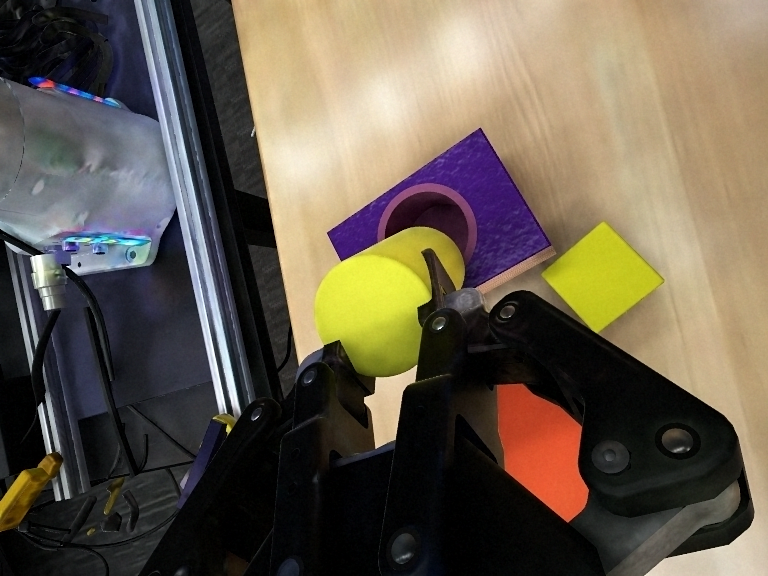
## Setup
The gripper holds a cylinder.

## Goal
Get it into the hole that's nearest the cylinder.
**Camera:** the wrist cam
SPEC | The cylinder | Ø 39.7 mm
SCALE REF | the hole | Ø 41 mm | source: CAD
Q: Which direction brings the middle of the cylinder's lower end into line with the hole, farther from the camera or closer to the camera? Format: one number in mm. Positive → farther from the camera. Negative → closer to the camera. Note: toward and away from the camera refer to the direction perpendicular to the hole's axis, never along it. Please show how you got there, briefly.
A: Leading end at [421, 269], hole at [425, 235]
Gap along the axis ≈ 6.2 mm
Pushed straight in, it lands at [425, 270]
Its miss has a component of 8.6 px closer to the camera
Scale that way ≈ 2.03 px/mm
Offset = 8.6 / 2.03 = 4.2 mm
So: +4.2

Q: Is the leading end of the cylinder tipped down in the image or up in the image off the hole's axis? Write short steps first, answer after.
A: Leading end at [421, 269]
50 mm back along its center line: [393, 297]
If it were straight, that would be at [378, 264]
The difference has a component of 28.2 px down in the image
At about 2.78 px/mm, that's 28.2 / 2.78 = 10.1 mm
Its rear end leans asin(10.1 / 50) = 12° that way, so its leading end points up in the image
So: up

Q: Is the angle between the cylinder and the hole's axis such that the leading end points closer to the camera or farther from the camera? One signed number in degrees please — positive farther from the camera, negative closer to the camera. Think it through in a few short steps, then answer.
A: Leading end at [421, 269]
50 mm back along its center line: [393, 297]
If it were straight, that would be at [378, 264]
The difference has a component of 20.6 px closer to the camera
At about 2.59 px/mm, that's 20.6 / 2.59 = 8.0 mm
Its rear end leans asin(8.0 / 50) = 9° that way, so its leading end points farther from the camera
So: +9
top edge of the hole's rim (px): [435, 192]
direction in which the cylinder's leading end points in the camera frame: [0.27, -0.23, 0.93]
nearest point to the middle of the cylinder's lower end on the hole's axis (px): [421, 233]
